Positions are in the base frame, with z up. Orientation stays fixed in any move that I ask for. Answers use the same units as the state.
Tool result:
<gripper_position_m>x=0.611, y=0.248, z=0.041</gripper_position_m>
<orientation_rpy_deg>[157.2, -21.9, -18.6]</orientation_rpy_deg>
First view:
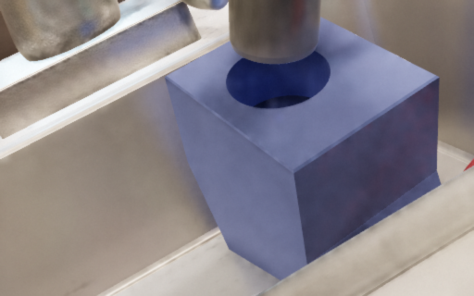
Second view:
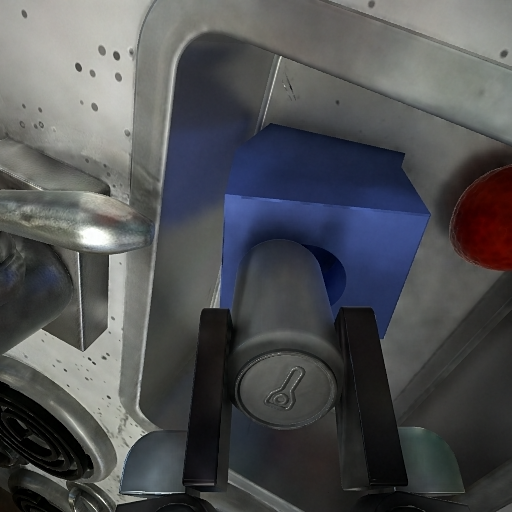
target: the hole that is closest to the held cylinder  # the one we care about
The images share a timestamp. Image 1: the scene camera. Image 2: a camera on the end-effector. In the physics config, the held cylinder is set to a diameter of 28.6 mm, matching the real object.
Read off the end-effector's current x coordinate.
0.611
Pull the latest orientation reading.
[157.2, -21.9, -18.6]
